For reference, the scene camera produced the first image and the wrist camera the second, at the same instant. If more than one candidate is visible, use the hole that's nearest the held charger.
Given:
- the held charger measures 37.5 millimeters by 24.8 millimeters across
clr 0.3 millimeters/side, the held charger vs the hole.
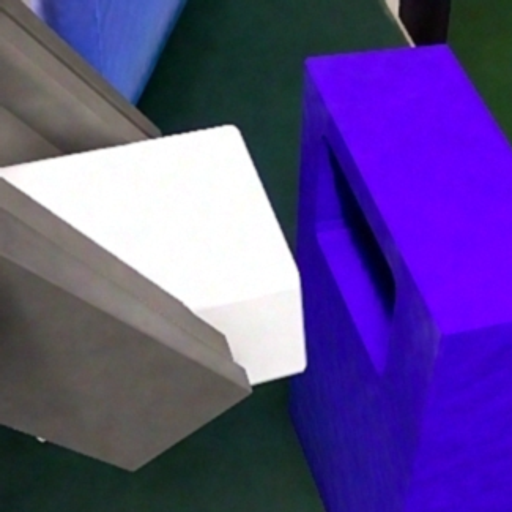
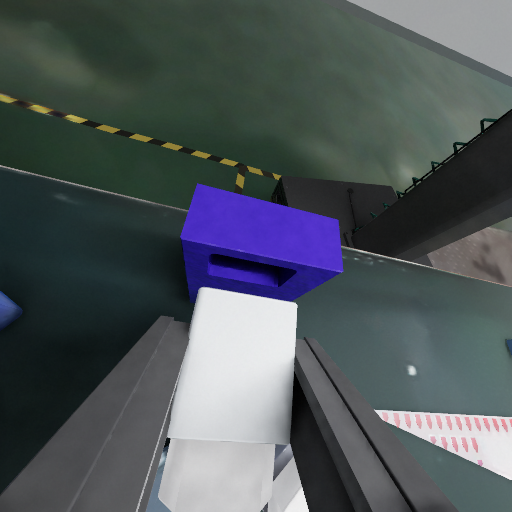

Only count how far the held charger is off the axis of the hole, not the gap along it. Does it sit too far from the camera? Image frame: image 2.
No.
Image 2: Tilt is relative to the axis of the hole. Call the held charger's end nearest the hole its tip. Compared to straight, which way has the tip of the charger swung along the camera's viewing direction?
Toward the camera
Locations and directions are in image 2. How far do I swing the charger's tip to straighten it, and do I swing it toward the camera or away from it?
5°, away from the camera
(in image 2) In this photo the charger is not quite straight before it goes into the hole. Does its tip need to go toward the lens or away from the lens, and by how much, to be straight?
Away from the lens, 5°
